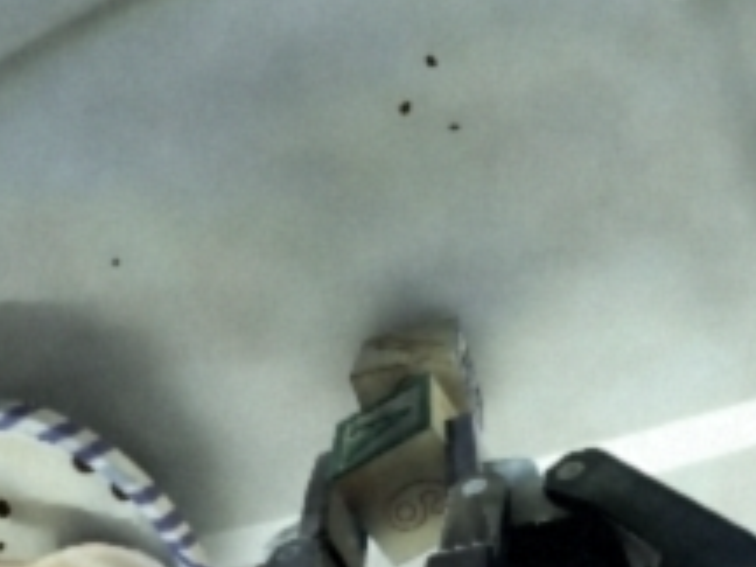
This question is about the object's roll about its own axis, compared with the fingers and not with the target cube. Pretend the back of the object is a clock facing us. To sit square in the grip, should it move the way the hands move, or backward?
It should move the way the hands move, 8°.
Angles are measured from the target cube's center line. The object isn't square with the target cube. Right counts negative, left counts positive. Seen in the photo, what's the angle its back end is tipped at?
-3°
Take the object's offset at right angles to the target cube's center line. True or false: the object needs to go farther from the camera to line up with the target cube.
False
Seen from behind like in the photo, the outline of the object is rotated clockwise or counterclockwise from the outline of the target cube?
counterclockwise
